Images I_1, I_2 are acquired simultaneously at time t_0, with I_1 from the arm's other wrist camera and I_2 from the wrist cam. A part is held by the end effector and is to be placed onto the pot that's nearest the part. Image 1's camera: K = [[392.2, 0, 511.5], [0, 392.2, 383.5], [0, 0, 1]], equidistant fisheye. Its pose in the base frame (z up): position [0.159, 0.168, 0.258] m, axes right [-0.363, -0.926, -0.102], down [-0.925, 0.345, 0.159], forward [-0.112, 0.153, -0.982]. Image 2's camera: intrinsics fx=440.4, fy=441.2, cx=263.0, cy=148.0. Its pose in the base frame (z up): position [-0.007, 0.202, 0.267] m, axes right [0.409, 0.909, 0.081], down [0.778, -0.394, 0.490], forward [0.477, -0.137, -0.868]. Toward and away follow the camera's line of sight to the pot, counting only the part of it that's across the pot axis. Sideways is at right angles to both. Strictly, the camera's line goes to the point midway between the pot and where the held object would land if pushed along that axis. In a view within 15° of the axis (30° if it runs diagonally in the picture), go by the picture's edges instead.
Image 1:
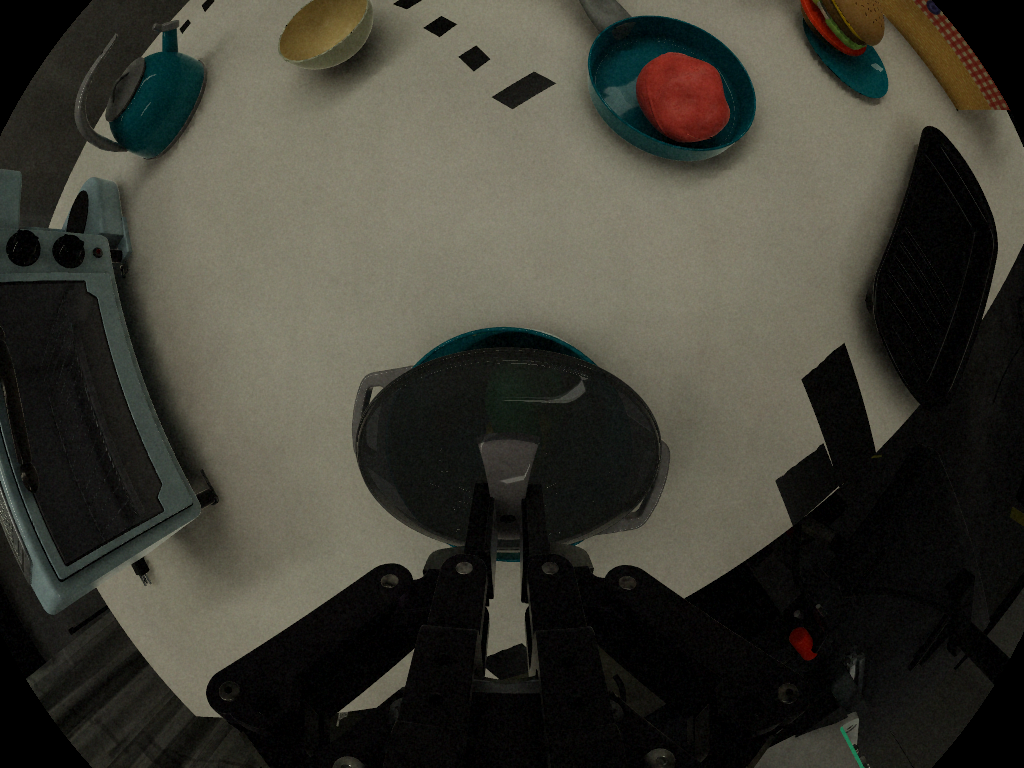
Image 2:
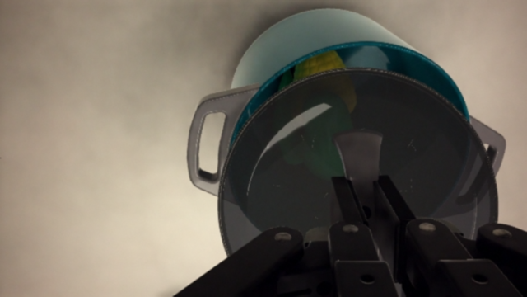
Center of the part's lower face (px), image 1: (508, 474)
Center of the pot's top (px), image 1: (503, 457)
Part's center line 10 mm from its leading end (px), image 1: (508, 496)
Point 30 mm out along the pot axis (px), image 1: (494, 484)
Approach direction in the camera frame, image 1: [0.10, -0.16, 0.98]
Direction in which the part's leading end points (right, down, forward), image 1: [0.00, -0.63, 0.78]
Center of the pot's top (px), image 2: (350, 163)
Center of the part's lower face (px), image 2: (355, 206)
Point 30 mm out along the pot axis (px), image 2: (369, 202)
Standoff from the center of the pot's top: 27 mm
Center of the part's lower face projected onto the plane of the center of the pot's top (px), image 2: (339, 170)
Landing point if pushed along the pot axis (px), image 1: (515, 450)

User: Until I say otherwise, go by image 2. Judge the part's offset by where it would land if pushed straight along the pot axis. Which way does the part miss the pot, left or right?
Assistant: left

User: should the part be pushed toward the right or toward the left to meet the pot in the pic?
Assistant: toward the right

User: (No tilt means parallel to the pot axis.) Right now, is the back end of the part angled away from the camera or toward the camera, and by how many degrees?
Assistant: Toward the camera, 30 degrees

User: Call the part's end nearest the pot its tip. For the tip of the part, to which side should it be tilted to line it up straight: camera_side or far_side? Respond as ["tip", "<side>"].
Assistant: ["tip", "camera_side"]

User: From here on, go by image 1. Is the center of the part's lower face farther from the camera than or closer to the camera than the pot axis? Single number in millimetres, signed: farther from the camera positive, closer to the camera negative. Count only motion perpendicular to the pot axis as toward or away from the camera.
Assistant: -5

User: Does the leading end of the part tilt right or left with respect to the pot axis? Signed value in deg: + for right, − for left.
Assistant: -13

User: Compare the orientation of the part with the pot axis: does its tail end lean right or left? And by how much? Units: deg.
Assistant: 13° right
